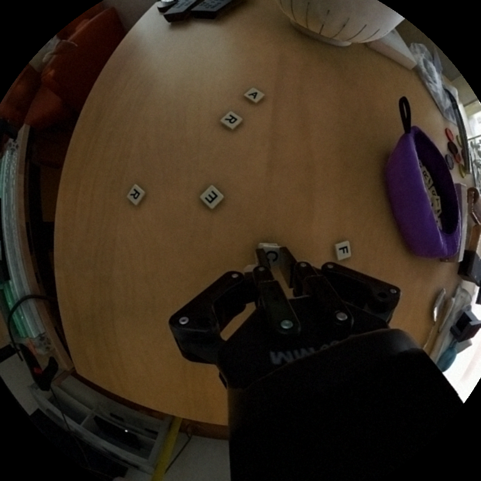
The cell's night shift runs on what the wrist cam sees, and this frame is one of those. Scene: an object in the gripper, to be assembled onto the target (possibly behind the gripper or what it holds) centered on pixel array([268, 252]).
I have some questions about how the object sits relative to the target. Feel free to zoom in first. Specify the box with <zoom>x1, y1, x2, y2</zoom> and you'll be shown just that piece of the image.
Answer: <zoom>230, 210, 330, 310</zoom>
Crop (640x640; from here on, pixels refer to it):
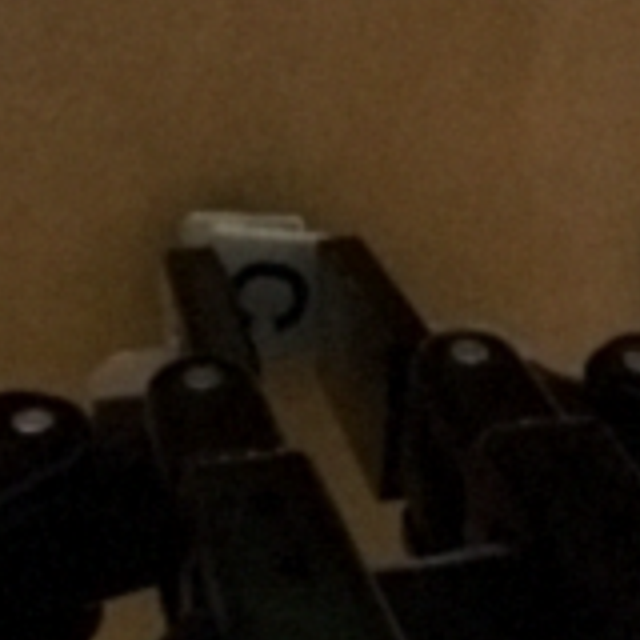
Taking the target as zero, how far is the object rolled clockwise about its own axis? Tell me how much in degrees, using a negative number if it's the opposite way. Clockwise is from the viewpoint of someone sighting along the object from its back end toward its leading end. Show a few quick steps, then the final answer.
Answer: Across its leading end, its midline runs from [197, 283] to [323, 296]
Matched to the target, that would run from [196, 288] to [324, 291]
So it's rolled about 5° clockwise
Final answer: +5
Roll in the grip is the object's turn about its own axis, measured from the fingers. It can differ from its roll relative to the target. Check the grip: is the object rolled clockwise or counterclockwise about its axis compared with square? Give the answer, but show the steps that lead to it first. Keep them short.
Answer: Across its leading end, its midline runs from [197, 283] to [323, 296]
Square in the fingers, that would run from [196, 295] to [324, 284]
So it's rolled about 11° clockwise
Final answer: clockwise
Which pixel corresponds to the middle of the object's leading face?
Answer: [261, 290]
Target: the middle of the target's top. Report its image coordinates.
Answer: [244, 275]
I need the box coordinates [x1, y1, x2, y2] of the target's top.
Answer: [181, 213, 306, 336]
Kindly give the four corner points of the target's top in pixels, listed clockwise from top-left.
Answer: [187, 213], [306, 217], [299, 336], [181, 332]
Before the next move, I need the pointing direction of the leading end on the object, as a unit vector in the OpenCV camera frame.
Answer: [-0.04, -0.25, 0.97]
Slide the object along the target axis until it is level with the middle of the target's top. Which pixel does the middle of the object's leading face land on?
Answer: [245, 274]
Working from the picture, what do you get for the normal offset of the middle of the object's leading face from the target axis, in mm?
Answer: 0.3
